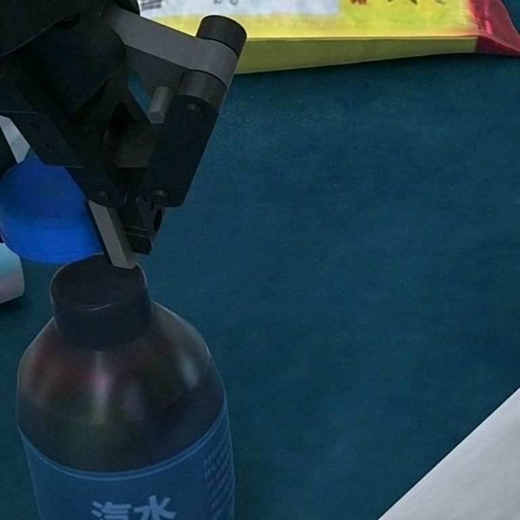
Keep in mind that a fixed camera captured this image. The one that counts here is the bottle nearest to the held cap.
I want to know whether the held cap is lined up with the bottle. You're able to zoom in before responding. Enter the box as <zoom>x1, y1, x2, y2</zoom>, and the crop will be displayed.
<zoom>0, 140, 220, 360</zoom>
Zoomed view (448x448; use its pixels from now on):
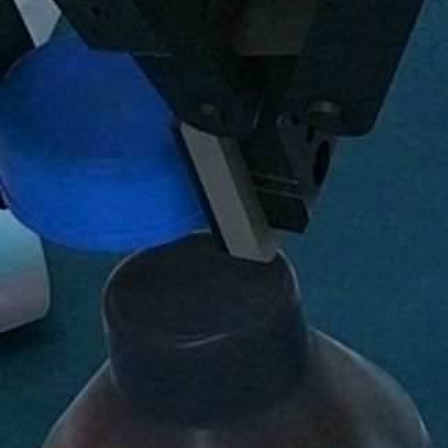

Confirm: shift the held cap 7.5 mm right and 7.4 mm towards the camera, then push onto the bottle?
Not yet. Swing the held cap's top 4° left and 2° away from the camera, pivoting on its bottom. Then make that move, and push it straight on.

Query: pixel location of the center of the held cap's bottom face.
x=122, y=175

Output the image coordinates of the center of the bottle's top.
x=196, y=282

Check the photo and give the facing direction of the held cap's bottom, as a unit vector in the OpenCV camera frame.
[0.02, 0.78, 0.63]

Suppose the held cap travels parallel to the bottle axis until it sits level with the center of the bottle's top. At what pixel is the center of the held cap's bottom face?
x=138, y=261

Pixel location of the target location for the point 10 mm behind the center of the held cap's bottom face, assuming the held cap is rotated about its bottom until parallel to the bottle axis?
x=111, y=118
